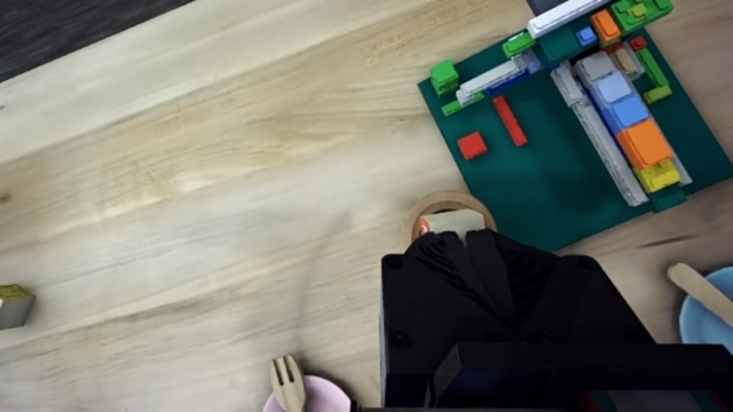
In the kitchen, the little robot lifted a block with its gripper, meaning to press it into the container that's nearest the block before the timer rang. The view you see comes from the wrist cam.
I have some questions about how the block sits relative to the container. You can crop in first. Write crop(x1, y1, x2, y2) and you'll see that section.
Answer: crop(370, 190, 490, 310)
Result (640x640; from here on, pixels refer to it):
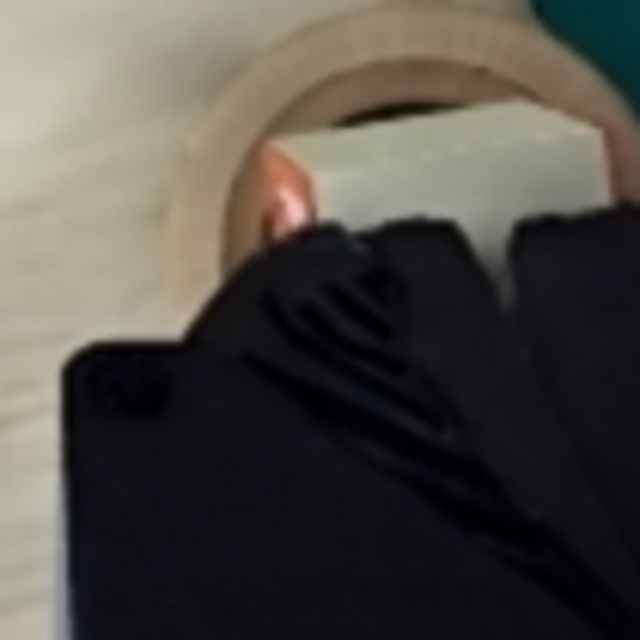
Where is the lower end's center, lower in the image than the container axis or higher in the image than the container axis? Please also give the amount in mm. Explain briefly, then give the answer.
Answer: Lower end at x=414, y=247, container at x=415, y=250
Gap along the axis ≈ 9.1 mm
Pushed straight in, it lands at x=415, y=250
Its miss has a component of 0.1 px toward the top of the picture
Scale that way ≈ 8.72 px/mm
Offset = 0.1 / 8.72 = 0.0 mm
So: 0.0 mm
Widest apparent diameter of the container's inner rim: 396 px
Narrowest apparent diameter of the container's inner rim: 383 px
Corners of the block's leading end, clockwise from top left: x=261, y=140, x=531, y=98, x=565, y=353, x=298, y=395
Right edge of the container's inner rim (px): x=617, y=248
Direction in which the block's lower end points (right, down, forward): [-0.01, -0.09, 1.00]
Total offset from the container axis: 0.1 mm
